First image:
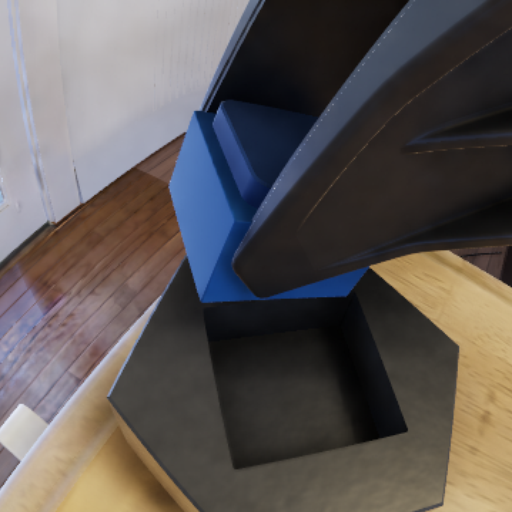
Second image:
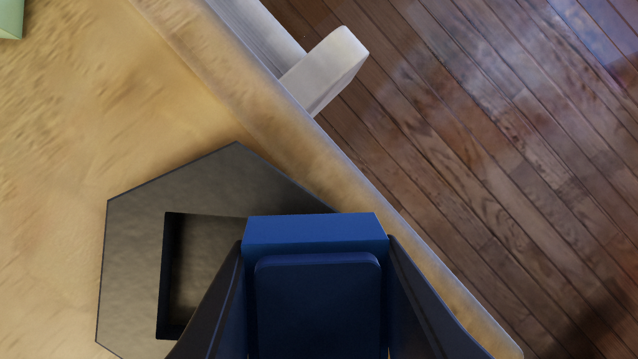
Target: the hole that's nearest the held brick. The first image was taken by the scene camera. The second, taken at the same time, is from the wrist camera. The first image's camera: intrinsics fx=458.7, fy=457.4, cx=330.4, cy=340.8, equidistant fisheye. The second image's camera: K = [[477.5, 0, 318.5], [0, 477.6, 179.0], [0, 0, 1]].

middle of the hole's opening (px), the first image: (302, 369)
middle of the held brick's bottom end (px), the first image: (255, 239)
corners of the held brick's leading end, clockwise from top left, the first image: (168, 185), (295, 195), (347, 297), (200, 303)
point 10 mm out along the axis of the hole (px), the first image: (312, 343)
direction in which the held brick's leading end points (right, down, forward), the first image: [-0.45, 0.56, 0.70]
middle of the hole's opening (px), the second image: (224, 279)
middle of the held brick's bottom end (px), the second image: (313, 272)
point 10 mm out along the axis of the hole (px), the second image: (219, 287)
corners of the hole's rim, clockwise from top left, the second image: (165, 211), (293, 221), (283, 346), (154, 339)
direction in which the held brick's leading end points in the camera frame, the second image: [-0.06, -0.24, 0.97]
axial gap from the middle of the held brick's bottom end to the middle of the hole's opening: 13.7 mm
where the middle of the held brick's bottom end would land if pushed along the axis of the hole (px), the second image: (310, 263)
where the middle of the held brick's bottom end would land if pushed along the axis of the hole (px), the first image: (249, 280)
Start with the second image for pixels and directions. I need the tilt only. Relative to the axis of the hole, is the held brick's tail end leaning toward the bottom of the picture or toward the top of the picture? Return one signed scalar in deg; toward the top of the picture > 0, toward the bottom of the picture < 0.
-14
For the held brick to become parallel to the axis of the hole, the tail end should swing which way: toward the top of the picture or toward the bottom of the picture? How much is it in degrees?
up, 14 degrees
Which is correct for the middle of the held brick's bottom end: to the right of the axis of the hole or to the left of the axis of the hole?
right
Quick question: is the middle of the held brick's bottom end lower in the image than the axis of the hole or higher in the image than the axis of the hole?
higher
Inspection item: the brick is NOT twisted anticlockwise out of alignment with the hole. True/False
False
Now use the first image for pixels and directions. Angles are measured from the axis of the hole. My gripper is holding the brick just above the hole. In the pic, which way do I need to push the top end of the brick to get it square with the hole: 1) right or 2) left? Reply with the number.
2
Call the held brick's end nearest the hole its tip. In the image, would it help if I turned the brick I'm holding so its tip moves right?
Yes
